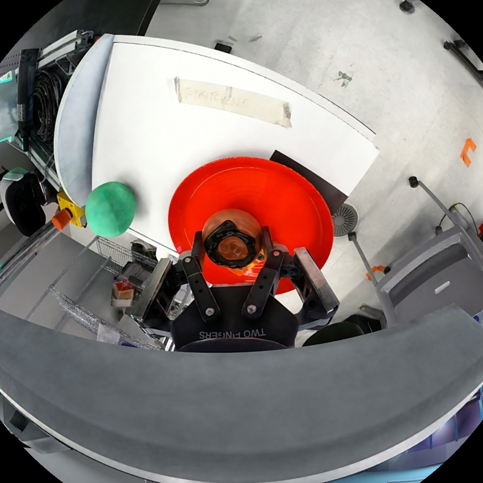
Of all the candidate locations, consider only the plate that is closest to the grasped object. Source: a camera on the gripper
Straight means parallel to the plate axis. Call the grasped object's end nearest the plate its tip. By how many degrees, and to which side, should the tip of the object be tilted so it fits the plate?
13° to the right
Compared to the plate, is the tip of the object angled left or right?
Left.
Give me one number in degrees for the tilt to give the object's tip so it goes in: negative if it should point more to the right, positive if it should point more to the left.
-13°
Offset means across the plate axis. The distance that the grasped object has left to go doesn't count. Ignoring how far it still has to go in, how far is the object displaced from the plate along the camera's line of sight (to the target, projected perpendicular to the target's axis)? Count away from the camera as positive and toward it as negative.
-10 mm
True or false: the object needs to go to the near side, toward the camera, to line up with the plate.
False
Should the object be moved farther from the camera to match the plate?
Yes
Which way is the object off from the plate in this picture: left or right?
left
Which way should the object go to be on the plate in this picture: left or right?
right
